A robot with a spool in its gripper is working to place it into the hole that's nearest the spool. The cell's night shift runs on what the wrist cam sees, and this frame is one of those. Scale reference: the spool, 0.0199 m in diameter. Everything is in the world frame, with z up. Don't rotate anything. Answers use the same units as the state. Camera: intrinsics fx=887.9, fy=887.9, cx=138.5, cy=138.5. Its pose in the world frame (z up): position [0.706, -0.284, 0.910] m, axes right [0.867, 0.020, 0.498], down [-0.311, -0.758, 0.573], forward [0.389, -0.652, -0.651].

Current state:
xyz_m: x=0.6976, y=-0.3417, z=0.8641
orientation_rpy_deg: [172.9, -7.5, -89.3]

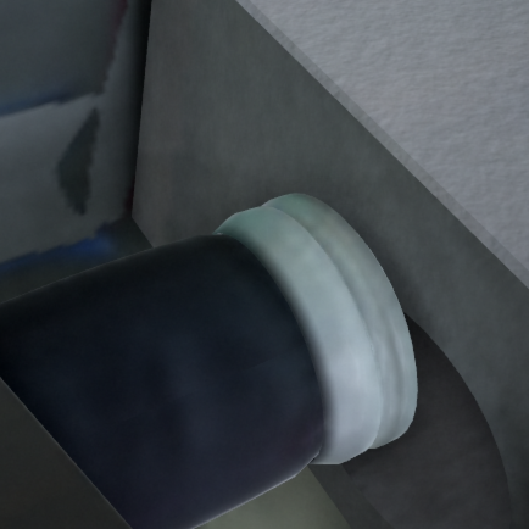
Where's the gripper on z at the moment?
0.8641 m

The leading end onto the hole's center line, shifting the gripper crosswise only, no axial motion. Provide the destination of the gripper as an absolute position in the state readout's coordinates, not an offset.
x=0.6976, y=-0.3488, z=0.8706
